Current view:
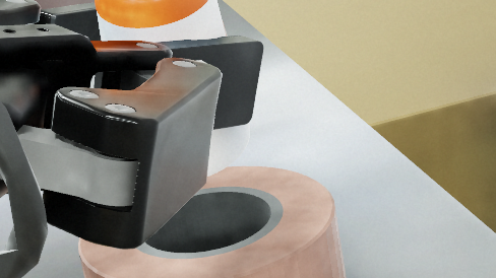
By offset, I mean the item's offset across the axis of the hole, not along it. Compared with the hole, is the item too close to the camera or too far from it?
Too close
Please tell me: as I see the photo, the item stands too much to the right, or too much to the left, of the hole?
Too much to the left
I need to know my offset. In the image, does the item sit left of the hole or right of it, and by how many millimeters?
Left of it, 1.4 mm
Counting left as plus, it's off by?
1.4 mm
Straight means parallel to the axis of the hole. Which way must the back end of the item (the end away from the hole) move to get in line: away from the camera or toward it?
Away from the camera
